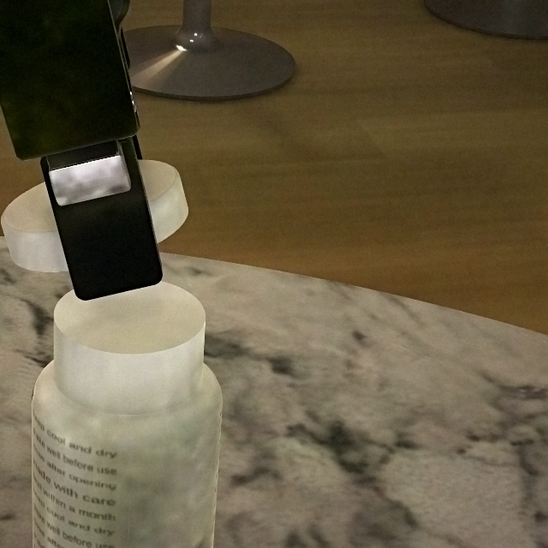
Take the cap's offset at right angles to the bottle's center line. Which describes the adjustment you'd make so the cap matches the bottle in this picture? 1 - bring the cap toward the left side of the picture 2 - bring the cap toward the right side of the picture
2
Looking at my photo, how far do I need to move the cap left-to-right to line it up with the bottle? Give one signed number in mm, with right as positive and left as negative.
+8.2 mm
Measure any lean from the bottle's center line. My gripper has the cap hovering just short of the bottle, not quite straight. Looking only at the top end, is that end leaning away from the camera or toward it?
Away from the camera.
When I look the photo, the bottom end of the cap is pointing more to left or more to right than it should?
right
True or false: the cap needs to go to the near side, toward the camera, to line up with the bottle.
False
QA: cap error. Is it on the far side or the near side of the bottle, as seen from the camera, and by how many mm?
Near side, 6.5 mm
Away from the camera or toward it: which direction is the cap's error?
Toward the camera.
